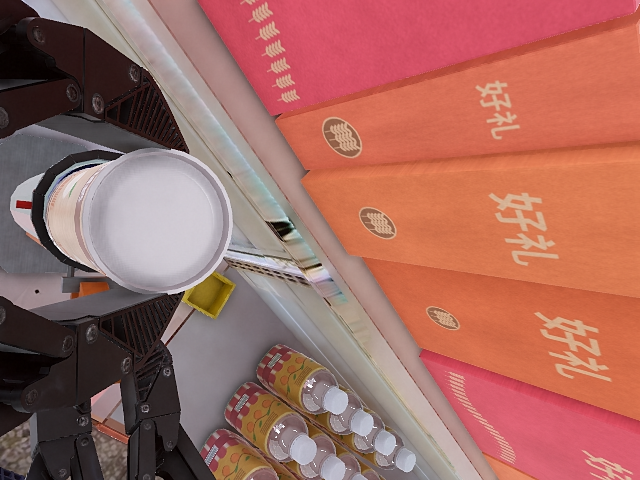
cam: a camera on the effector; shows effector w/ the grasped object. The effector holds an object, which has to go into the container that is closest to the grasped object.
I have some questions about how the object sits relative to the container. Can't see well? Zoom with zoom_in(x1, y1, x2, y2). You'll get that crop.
zoom_in(0, 130, 200, 330)
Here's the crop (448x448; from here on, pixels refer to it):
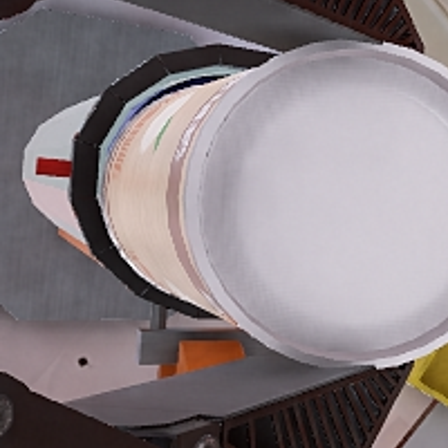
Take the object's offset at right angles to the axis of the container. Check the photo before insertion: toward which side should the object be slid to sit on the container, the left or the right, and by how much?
The right, 3.2 mm
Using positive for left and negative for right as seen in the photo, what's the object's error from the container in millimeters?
+3.2 mm
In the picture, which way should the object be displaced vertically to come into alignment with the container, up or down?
Up
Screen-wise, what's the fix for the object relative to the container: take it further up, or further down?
Take it further up on the screen.
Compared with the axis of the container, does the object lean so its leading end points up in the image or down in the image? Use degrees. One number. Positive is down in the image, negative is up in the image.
+1
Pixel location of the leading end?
[233, 196]
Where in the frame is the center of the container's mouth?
[237, 184]
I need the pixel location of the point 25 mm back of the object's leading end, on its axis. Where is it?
[257, 197]
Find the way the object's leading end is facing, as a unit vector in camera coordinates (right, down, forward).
[-0.65, -0.06, 0.76]
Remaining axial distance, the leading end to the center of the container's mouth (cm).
Can't tell exactly when looking along the axis: probably 0.00 to 2.90 cm. A side view would help.
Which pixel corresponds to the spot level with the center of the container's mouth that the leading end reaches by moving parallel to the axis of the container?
[225, 194]
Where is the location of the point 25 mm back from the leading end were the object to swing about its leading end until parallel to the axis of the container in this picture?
[256, 199]
